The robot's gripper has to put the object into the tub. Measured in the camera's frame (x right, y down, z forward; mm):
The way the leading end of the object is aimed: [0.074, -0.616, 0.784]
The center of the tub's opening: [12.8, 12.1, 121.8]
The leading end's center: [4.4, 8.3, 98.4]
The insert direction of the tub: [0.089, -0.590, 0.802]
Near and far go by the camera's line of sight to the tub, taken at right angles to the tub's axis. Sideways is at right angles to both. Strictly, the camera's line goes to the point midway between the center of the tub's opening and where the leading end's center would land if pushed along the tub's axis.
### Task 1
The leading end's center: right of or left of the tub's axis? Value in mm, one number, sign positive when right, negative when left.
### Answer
-7
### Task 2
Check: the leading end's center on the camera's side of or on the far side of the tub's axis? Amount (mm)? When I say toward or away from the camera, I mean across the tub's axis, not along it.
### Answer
17 mm to the camera's side
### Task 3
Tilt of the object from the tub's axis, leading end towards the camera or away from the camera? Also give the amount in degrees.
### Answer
2 degrees towards
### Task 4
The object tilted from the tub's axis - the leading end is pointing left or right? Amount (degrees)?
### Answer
1 degree left
